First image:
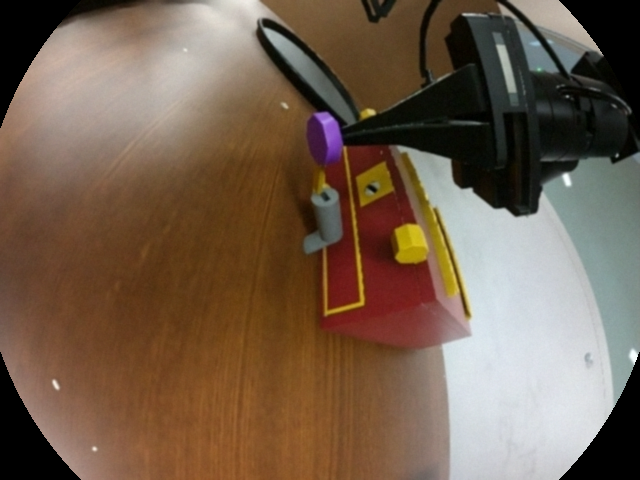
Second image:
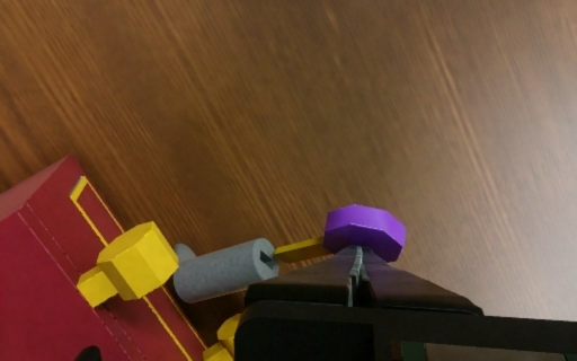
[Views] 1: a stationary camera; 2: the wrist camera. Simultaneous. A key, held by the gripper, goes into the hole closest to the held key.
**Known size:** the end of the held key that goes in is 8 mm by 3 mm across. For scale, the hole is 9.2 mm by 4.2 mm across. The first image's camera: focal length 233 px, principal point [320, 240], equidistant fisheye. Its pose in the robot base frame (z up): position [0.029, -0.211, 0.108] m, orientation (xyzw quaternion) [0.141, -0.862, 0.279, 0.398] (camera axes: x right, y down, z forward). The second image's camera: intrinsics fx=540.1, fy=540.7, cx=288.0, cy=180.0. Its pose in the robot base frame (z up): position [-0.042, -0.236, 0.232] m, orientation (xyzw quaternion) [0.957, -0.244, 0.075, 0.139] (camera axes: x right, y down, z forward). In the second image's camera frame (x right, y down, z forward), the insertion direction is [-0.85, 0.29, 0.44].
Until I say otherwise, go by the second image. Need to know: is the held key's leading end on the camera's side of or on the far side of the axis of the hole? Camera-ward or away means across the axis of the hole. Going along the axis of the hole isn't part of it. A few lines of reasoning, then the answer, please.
The second image: leading end at [277, 257], hole at [266, 260]
The first image: leading end at [316, 192], hole at [324, 196]
Let g be the gap along the axis, d the offset away from the second image's camera, and s the offset downward in the second image
s ≈ 0.0 mm
In the second image it looks 4.4 mm out along the axis: 0.86 g + 0.51 d = 4.4
In the first image it looks -4.5 mm across the axis (right is positive): -0.82 d + 0.57 s = -4.5
Solving: g = 1.9 mm, d = 5.5 mm
So: Far side

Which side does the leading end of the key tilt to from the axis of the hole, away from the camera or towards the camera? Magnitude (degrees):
14° away
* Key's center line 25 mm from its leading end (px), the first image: [320, 162]
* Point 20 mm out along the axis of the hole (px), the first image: [320, 171]
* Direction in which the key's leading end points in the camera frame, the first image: [-0.09, 0.51, 0.86]
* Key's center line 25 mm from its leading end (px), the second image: [327, 245]
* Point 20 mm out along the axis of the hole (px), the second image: [313, 247]
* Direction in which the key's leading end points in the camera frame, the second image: [-0.72, 0.26, 0.65]
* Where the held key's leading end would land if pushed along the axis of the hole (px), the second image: [273, 258]
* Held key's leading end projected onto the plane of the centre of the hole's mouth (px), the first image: [317, 194]

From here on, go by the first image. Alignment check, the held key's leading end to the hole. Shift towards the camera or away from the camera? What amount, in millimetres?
3.2 mm towards

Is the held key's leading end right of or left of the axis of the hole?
Left

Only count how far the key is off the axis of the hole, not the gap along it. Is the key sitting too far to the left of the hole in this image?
Yes
